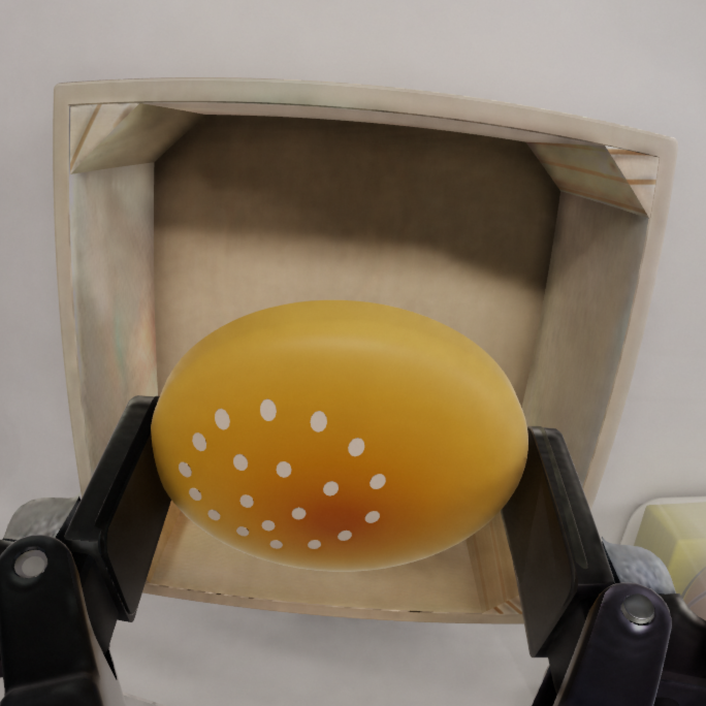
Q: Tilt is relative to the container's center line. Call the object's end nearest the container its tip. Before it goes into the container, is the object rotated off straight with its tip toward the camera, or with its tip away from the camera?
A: It's rotated with its tip toward the camera.
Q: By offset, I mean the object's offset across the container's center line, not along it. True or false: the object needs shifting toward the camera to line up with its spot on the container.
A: False
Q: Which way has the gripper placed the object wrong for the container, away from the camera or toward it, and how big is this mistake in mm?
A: Toward the camera, 1.6 mm.
